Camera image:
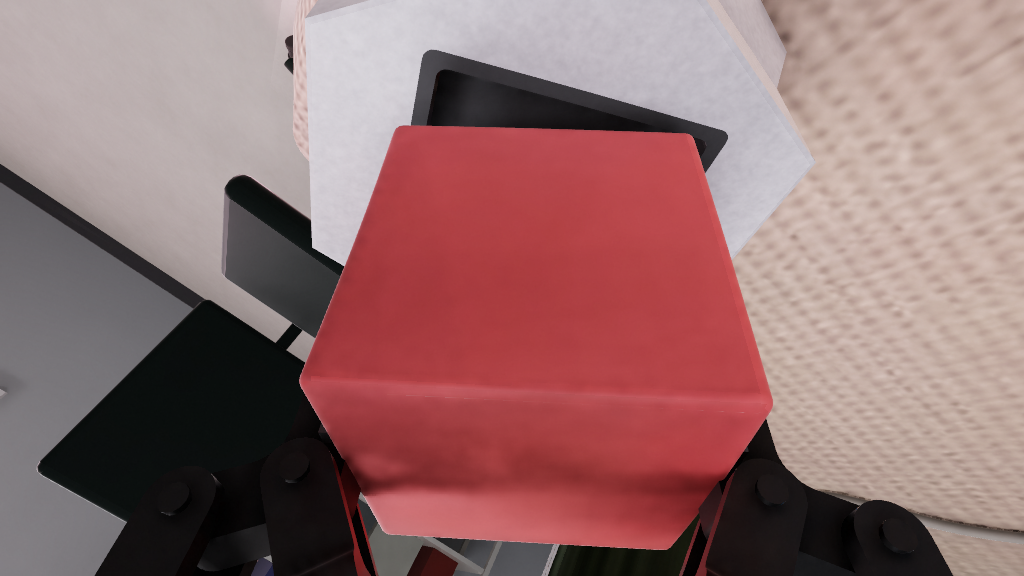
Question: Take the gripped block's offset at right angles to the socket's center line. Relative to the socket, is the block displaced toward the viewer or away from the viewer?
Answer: Toward the viewer

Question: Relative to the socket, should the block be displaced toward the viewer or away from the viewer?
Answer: Away from the viewer

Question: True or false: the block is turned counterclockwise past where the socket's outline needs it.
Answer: True
